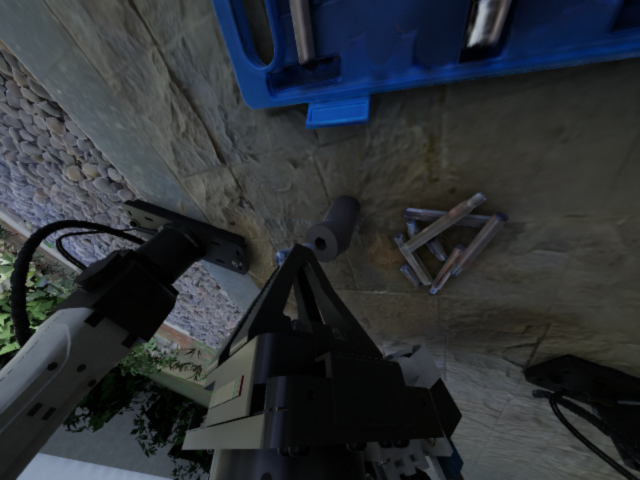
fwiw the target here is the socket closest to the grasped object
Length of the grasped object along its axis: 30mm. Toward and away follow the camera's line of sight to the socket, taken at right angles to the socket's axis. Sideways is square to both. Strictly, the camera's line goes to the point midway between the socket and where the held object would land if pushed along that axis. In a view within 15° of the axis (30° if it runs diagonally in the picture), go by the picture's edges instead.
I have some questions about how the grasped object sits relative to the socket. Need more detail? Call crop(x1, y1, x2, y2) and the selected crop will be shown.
crop(260, 180, 360, 280)
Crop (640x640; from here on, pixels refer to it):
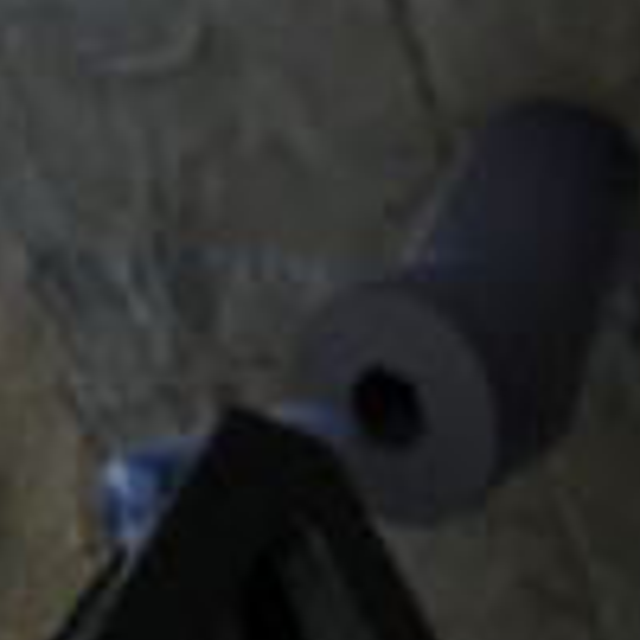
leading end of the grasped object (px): (317, 444)
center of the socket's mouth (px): (387, 410)
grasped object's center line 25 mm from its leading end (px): (160, 494)
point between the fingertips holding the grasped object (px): (244, 470)
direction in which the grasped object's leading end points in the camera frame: [0.63, -0.18, 0.76]
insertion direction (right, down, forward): [0.58, -0.31, 0.75]
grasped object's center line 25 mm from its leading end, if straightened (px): (171, 523)
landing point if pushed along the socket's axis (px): (386, 406)

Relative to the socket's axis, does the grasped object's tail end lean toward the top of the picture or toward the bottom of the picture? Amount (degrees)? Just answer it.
up, 7°

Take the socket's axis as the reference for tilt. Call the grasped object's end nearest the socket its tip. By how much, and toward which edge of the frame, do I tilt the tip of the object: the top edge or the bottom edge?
7° toward the top edge
